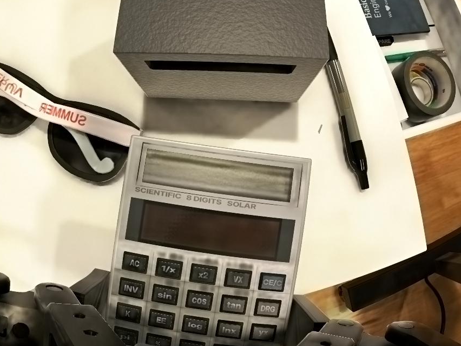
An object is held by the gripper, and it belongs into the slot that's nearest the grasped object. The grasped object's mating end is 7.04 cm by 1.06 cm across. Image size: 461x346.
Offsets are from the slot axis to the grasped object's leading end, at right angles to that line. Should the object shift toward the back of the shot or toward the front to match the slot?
Toward the back

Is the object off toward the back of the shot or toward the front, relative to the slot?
Toward the front

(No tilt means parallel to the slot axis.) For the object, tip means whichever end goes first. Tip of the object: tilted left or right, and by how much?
Right by 5°

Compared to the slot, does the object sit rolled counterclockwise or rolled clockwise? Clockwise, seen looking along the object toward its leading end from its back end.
clockwise

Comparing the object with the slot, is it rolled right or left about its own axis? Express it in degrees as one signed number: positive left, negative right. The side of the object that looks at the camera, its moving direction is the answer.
-2

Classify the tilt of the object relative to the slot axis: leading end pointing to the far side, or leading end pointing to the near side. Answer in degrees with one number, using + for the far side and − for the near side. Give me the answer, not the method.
1

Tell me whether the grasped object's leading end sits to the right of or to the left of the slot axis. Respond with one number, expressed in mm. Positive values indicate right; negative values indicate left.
2.0

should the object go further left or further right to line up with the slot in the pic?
further left

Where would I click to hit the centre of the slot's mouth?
(220, 66)

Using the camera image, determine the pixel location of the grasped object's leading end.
(221, 148)

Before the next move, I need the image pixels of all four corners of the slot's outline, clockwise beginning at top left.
(144, 60), (296, 65), (292, 74), (149, 69)

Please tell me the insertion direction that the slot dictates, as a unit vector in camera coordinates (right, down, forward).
[0.05, -0.98, 0.21]

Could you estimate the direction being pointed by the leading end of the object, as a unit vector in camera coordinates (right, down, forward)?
[0.14, -0.97, 0.22]

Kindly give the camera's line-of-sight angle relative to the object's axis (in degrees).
82

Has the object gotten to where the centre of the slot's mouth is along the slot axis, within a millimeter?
no

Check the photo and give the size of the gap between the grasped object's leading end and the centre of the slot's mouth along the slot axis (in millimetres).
42.9

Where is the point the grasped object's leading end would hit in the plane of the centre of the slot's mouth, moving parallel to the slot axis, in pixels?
(225, 46)

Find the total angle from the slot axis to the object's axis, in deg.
5
